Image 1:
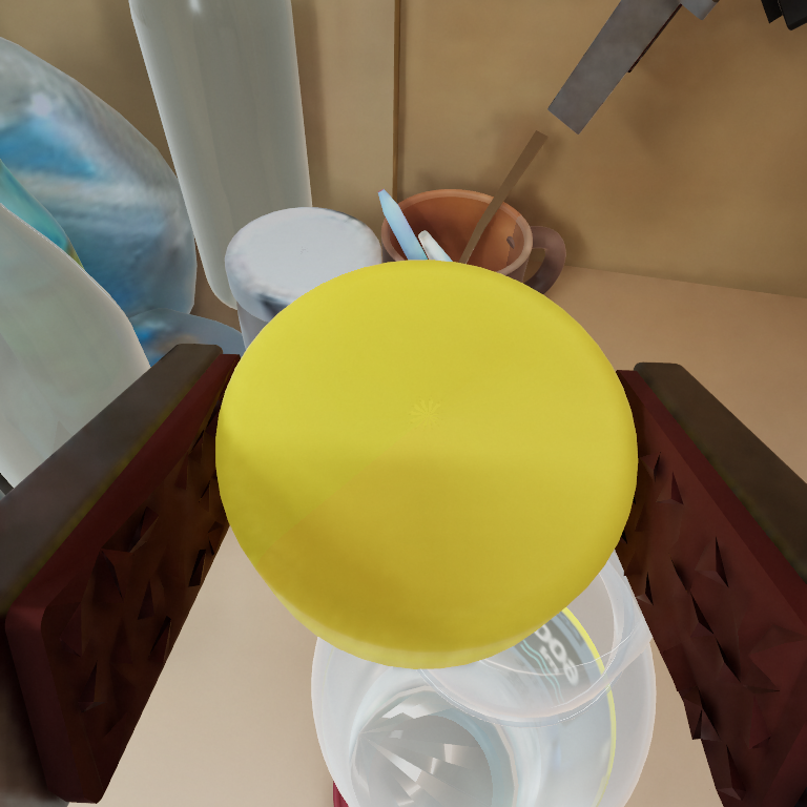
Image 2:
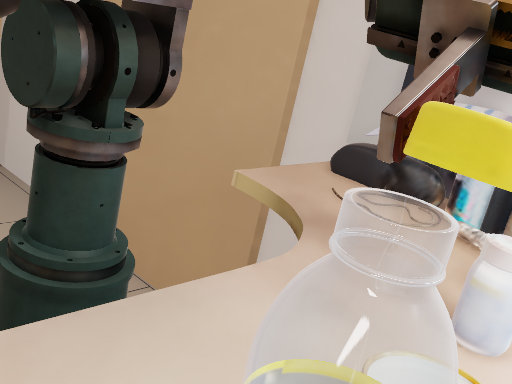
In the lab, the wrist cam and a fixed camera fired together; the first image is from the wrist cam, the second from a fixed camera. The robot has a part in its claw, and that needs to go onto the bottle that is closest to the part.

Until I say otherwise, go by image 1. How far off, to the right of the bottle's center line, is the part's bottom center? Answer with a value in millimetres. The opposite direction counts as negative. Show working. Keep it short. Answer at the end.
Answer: Bottom at (420, 481), bottle at (530, 547)
Gap along the axis ≈ 17.1 mm
Pushed straight on, it lands at (414, 546)
Its miss has a component of 113.0 px to the left
Scale that way ≈ 7.34 px/mm
Offset = 113.0 / 7.34 = 15.4 mm
Answer: -15.4
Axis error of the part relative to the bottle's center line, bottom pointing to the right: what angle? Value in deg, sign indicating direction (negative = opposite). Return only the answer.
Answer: -3
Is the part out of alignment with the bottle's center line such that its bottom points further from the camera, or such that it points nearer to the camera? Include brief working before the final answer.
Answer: Bottom at (420, 481)
10 mm back along its center line: (424, 447)
If it were straight, that would be at (425, 430)
The difference has a component of 15.5 px nearer to the camera
At about 8.03 px/mm, that's 15.5 / 8.03 = 1.9 mm
Its top leans asin(1.9 / 10) = 11° that way, so its bottom points further from the camera
Answer: further
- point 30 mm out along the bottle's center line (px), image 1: (587, 416)
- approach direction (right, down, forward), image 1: [-0.03, 0.62, 0.78]
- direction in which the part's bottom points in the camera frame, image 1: [-0.01, 0.46, 0.89]
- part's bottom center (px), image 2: (467, 175)
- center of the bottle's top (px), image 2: (401, 209)
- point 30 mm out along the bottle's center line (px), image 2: (429, 118)
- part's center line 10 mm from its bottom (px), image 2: (480, 143)
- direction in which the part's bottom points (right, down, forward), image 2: [-0.33, 0.93, 0.15]
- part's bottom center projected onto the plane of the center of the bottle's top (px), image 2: (450, 228)
